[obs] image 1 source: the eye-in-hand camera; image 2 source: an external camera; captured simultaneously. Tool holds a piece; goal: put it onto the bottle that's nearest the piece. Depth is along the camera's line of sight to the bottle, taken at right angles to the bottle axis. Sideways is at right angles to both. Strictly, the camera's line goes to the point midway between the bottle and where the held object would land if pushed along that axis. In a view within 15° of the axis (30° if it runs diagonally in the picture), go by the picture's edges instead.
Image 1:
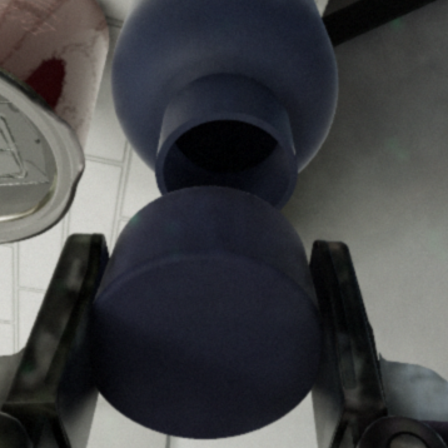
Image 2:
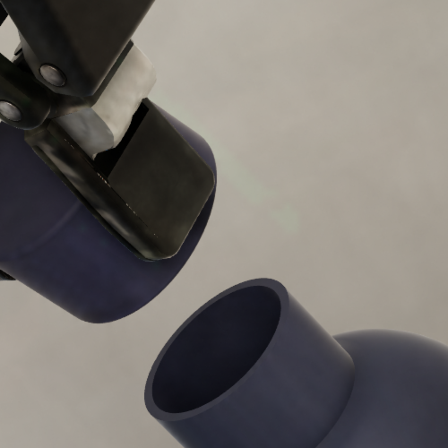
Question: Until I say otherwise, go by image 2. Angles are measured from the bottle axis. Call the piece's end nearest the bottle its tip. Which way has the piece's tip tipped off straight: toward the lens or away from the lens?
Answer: Away from the lens, by 8°.
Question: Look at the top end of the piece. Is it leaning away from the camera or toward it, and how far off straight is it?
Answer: Toward the camera, 8 degrees
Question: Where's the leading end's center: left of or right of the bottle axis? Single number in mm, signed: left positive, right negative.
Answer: -5.9
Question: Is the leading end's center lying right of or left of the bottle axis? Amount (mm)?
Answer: right, 5.9 mm
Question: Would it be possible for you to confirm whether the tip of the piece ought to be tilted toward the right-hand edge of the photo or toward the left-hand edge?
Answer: It ought to be tilted toward the left-hand edge.
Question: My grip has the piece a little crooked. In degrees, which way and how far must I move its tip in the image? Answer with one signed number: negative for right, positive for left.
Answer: 10°
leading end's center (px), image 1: (211, 273)
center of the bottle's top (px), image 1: (227, 176)
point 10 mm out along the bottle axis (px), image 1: (227, 200)
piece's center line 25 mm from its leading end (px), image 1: (206, 349)
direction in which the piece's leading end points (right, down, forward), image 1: [-0.06, -0.49, 0.87]
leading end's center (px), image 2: (140, 227)
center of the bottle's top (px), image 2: (215, 348)
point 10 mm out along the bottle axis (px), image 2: (184, 316)
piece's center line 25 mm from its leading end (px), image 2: (46, 165)
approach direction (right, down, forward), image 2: [0.62, 0.66, 0.42]
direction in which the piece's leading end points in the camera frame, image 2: [0.70, 0.48, 0.53]
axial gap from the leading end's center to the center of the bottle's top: 30.4 mm
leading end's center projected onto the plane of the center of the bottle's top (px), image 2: (238, 328)
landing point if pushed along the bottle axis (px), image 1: (213, 191)
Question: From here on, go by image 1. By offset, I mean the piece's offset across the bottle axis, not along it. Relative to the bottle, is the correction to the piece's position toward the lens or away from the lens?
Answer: Toward the lens
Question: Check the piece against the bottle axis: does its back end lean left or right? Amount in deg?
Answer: left, 1 deg
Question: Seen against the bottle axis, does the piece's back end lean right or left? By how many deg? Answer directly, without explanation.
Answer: left, 1 deg
